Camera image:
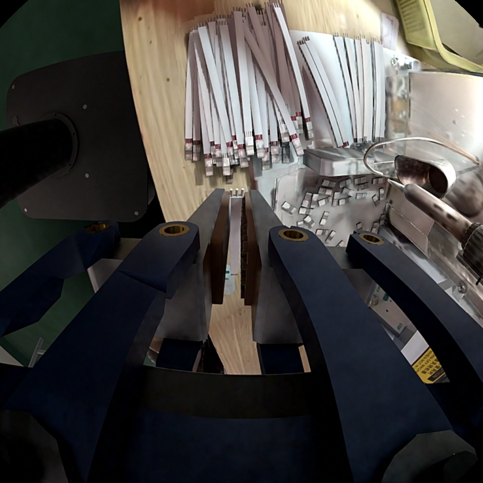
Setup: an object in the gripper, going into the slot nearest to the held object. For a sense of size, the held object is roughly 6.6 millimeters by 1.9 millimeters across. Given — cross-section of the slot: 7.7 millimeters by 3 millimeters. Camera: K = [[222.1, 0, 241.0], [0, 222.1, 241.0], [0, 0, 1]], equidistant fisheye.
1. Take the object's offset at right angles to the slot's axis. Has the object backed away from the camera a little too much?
No
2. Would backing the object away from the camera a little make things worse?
No
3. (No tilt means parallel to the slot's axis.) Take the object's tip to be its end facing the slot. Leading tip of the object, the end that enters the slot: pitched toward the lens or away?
Away
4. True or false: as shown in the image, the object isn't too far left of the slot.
True
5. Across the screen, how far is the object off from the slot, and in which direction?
7.4 mm to the right
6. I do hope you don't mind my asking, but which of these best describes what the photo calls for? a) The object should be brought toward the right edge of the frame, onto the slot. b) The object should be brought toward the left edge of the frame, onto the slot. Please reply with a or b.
b
